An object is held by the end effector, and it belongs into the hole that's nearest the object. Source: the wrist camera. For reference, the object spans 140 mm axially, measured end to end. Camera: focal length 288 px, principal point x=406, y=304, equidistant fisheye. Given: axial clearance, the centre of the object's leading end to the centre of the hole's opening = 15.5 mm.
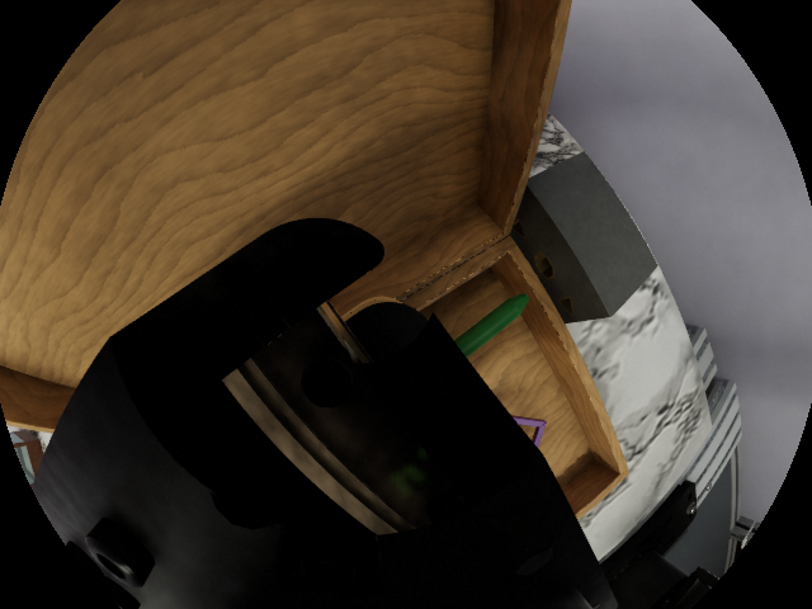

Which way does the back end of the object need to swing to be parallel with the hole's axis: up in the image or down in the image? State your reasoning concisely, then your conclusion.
Leading end at x=526, y=296
30 mm back along its center line: x=472, y=338
If it were straight, that would be at x=470, y=335
The difference has a component of 4.1 px down in the image
At about 2.47 px/mm, that's 4.1 / 2.47 = 1.7 mm
Its back end leans asin(1.7 / 30) = 3° that way, so its leading end points up in the image
So: up

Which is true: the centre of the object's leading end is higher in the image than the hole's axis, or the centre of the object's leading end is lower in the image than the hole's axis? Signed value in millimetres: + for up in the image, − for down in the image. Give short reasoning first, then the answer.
Leading end at x=526, y=296, hole at x=543, y=265
Gap along the axis ≈ 15.5 mm
Pushed straight in, it lands at x=550, y=278
Its miss has a component of 14.1 px down in the image
Scale that way ≈ 2.23 px/mm
Offset = 14.1 / 2.23 = 6.3 mm
So: -6.3
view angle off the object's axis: 65°
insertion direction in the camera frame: [0.85, -0.53, 0.09]
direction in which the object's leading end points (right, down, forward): [0.81, -0.57, 0.09]
